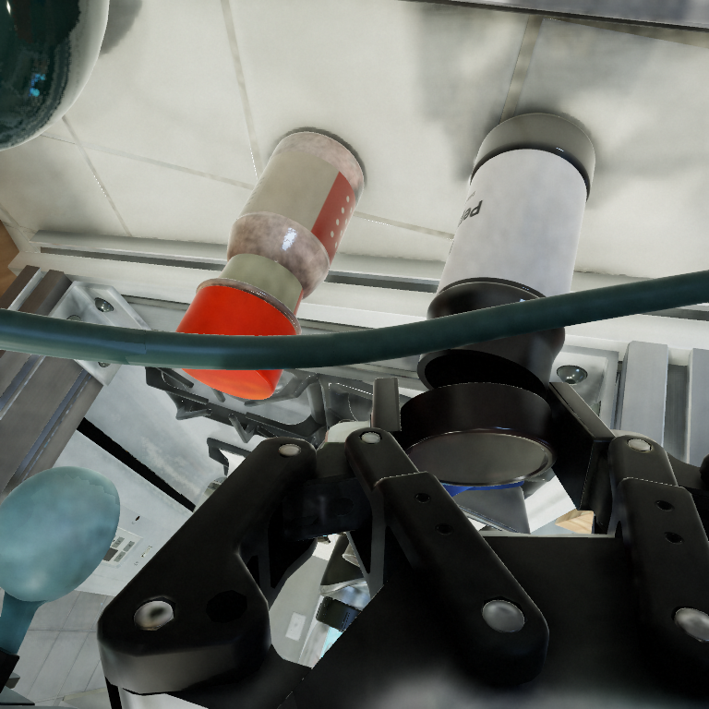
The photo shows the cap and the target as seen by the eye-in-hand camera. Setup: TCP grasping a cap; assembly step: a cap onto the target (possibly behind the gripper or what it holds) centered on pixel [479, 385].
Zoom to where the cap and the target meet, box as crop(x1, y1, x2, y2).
crop(370, 280, 620, 530)
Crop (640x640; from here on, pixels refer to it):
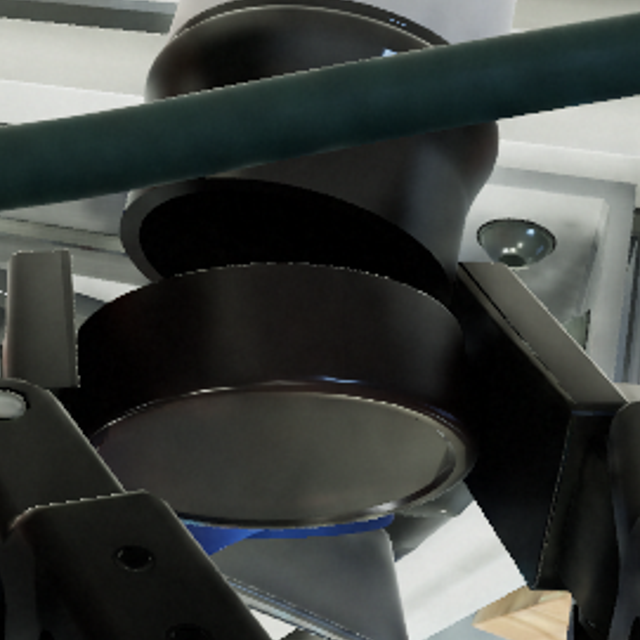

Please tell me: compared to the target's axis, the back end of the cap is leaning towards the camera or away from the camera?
Towards

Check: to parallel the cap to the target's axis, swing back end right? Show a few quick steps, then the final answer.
Leading end at (261, 354)
10 mm back along its center line: (266, 434)
If it were straight, that would be at (243, 433)
The difference has a component of 23.6 px right
At about 9.05 px/mm, that's 23.6 / 9.05 = 2.6 mm
Its back end leans asin(2.6 / 10) = 15° that way, so its leading end points left
Answer: No

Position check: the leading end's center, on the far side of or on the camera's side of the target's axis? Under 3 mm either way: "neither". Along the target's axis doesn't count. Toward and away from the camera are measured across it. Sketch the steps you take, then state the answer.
Leading end at (261, 354), target at (278, 269)
Gap along the axis ≈ 11.6 mm
Pushed straight on, it lands at (281, 269)
Its miss has a component of 1.4 px towards the camera
Scale that way ≈ 3.75 px/mm
Offset = 1.4 / 3.75 = 0.4 mm
Answer: neither

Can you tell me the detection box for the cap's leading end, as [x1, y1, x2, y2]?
[70, 261, 462, 428]

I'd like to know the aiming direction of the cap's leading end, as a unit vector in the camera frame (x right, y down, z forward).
[0.06, -0.85, 0.53]
